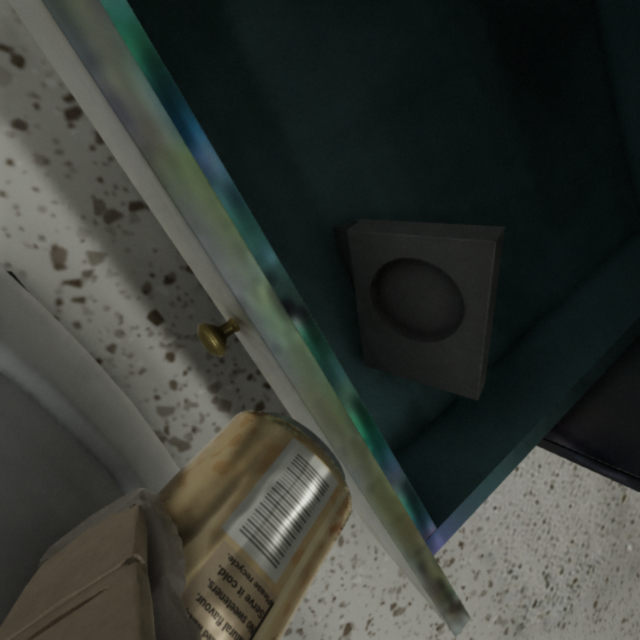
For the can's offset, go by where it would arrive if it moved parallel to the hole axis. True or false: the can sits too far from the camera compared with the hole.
False
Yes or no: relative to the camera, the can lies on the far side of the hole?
No
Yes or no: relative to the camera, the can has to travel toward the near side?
No
